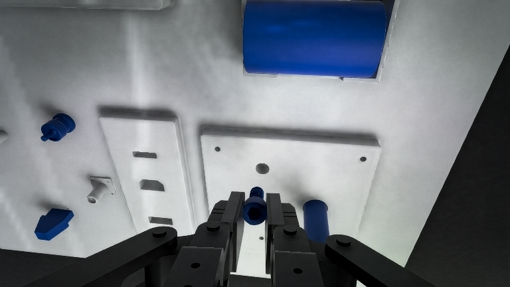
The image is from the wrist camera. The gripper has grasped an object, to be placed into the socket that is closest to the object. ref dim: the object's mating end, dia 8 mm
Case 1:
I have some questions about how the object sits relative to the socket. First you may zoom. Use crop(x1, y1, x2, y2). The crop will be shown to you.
crop(200, 130, 330, 260)
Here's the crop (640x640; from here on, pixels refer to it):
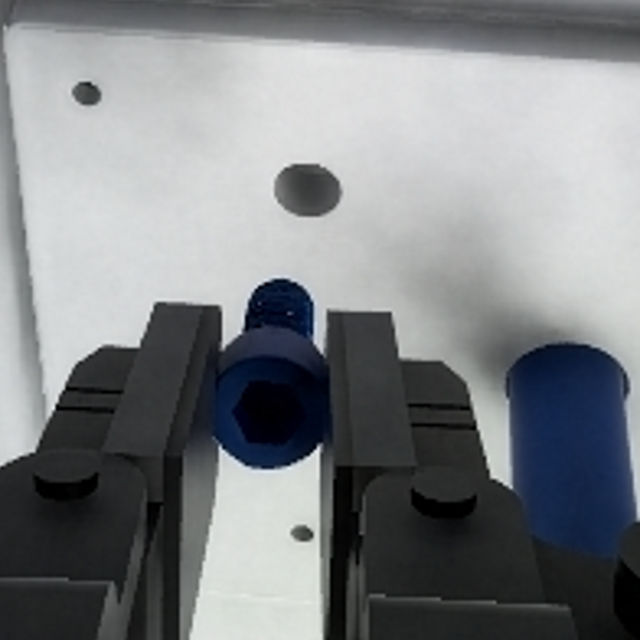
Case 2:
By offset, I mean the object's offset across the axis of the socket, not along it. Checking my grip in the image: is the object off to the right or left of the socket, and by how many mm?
Left, 1.0 mm
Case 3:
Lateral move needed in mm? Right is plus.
1.0 mm
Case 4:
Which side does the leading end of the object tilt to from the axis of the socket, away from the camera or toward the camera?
Away
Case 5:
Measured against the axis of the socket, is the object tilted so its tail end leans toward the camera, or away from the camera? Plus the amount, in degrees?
22° toward
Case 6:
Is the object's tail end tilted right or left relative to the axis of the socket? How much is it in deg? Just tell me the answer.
1° right
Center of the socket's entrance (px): (307, 190)
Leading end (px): (280, 309)
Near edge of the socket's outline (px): (311, 164)
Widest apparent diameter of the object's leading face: 68 px
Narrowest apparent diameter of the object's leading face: 63 px
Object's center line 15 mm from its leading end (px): (274, 360)
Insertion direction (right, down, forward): [0.12, -0.55, 0.83]
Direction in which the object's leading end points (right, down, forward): [0.05, -0.21, 0.98]
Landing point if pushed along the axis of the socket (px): (299, 189)
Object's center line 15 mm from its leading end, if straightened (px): (265, 403)
